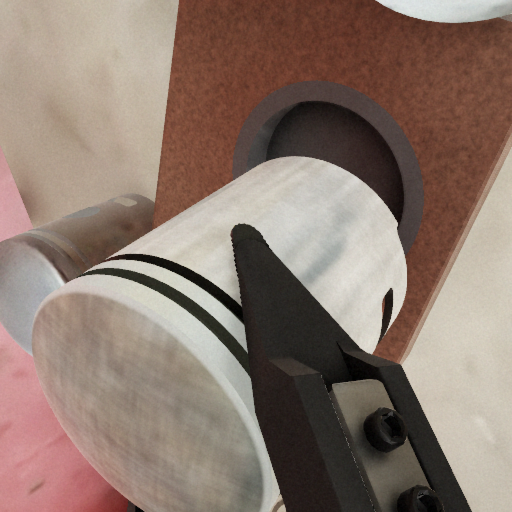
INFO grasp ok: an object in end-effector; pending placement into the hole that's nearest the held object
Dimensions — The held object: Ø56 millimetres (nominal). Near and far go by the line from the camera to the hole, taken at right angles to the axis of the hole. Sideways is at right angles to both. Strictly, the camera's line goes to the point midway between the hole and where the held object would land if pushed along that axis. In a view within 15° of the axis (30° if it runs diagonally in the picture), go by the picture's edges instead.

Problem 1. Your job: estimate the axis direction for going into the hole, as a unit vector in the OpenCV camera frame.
[0.55, -0.37, 0.74]
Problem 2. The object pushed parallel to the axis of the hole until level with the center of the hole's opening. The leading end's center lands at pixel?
[366, 212]
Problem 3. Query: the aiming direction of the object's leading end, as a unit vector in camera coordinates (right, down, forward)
[0.52, -0.44, 0.73]
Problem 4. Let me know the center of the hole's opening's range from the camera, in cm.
19.1 cm
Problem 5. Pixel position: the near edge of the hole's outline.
[386, 142]
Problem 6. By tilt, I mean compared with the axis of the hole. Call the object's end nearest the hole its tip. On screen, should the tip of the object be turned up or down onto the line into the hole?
down
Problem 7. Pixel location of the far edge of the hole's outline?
[263, 230]
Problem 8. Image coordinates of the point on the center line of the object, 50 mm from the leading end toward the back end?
[199, 361]
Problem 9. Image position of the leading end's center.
[309, 255]
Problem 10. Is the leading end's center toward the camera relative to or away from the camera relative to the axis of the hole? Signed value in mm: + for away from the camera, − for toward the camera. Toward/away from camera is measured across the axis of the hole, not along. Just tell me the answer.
-10
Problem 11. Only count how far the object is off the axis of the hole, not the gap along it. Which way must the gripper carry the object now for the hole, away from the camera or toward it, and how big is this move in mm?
Away from the camera, 10 mm.
